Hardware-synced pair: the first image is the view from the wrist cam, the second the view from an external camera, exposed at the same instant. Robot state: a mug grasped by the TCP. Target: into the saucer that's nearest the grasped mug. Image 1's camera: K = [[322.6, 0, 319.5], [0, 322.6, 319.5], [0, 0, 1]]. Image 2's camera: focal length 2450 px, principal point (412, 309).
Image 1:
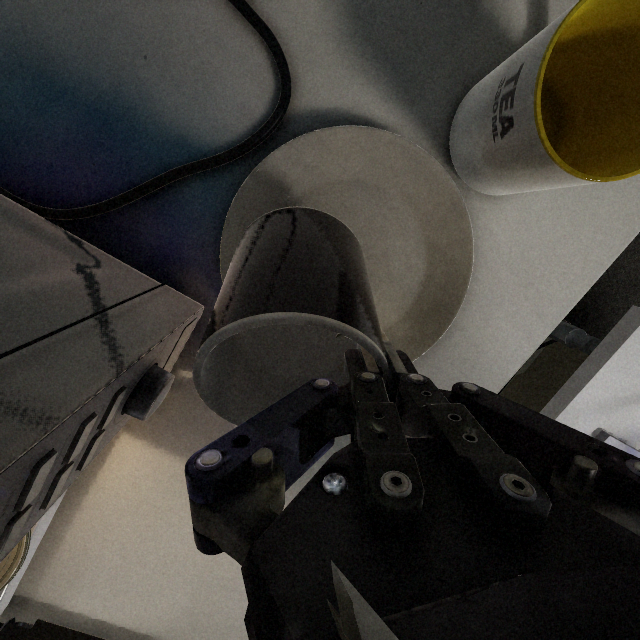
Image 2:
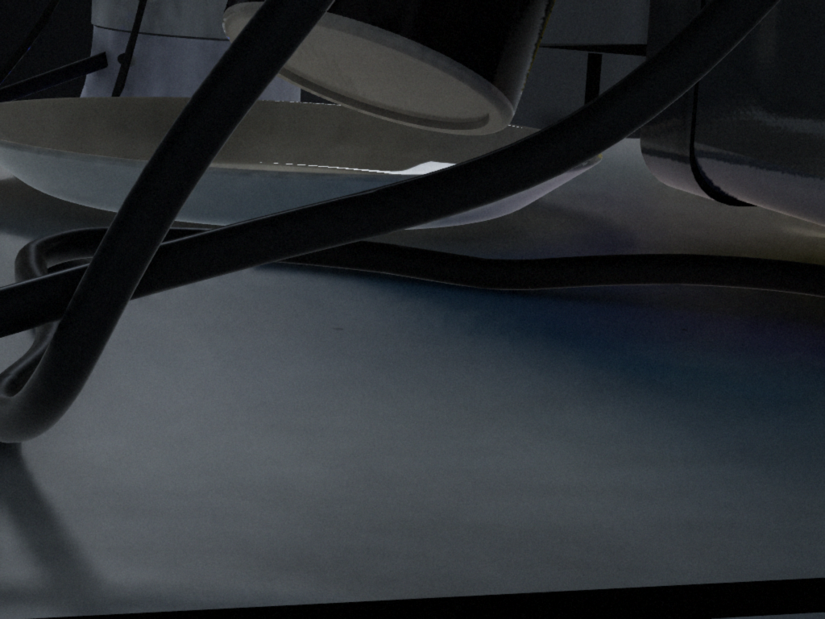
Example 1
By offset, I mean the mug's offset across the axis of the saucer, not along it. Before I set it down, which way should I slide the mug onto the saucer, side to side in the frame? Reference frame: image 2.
Left

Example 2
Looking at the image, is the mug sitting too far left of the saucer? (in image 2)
No

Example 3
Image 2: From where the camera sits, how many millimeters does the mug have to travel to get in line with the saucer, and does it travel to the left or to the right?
23.7 mm, to the left

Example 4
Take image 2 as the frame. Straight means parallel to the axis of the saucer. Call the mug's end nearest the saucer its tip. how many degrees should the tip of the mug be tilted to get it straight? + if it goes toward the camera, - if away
-19°

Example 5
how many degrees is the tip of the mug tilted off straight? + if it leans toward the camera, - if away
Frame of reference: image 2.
+19°

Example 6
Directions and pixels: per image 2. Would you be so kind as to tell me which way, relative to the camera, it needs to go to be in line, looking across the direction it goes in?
Away from the camera

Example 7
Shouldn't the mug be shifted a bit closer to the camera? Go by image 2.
No

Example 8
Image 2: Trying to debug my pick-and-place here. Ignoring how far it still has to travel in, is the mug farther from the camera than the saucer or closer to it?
Closer

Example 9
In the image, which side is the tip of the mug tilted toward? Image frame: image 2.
Left

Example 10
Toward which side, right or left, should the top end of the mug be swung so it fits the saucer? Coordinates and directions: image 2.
left
